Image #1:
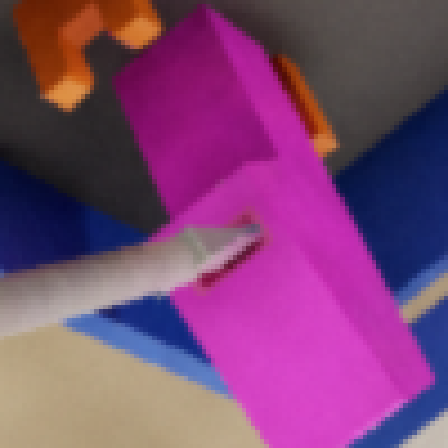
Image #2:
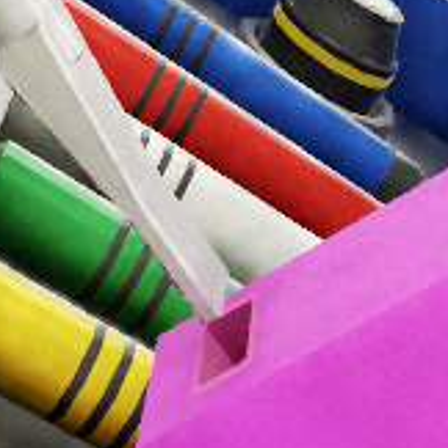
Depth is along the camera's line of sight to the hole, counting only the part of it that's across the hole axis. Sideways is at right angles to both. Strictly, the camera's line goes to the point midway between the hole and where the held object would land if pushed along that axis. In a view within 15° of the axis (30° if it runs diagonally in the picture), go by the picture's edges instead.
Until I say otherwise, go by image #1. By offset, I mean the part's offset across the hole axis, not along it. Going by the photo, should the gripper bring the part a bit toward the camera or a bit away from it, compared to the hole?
A bit away from the camera, 2.8 mm.
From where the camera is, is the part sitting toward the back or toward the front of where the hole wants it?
front
